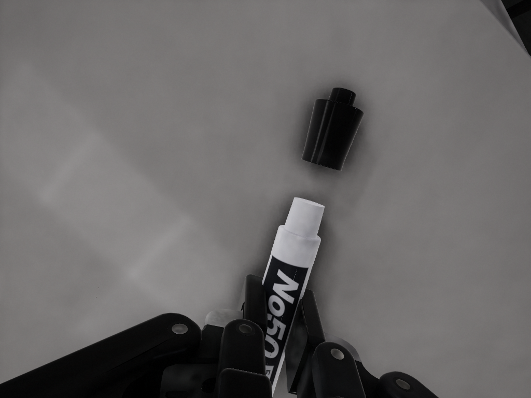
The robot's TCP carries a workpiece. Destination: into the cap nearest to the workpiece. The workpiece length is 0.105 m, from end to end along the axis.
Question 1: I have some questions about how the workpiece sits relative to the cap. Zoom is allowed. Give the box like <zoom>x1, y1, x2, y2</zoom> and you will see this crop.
<zoom>210, 130, 390, 310</zoom>
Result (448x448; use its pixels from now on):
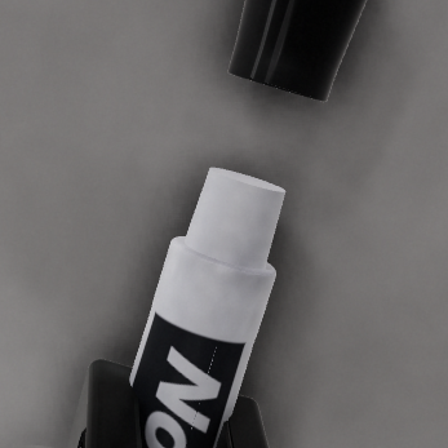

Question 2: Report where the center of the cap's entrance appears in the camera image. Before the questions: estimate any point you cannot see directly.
[276, 87]

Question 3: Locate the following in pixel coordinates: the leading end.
[247, 179]

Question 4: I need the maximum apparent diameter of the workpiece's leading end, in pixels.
80 px

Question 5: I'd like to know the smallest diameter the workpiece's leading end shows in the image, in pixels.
8 px

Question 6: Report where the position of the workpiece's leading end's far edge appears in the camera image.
[248, 175]

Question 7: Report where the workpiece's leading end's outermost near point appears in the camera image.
[246, 183]

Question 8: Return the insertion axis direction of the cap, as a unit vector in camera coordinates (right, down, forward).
[0.28, -0.95, -0.13]

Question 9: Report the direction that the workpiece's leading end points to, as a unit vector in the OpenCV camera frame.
[0.28, -0.95, -0.13]

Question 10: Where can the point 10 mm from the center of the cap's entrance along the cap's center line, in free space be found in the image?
[256, 150]

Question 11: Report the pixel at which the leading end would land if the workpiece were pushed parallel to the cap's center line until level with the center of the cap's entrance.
[276, 88]

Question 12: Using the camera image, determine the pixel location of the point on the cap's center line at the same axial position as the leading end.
[247, 178]

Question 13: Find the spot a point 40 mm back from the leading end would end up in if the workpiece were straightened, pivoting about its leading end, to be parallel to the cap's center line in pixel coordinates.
[172, 419]

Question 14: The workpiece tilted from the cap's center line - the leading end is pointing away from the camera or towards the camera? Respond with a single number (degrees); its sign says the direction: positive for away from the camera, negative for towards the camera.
0

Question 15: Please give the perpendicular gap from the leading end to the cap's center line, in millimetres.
1.6 mm
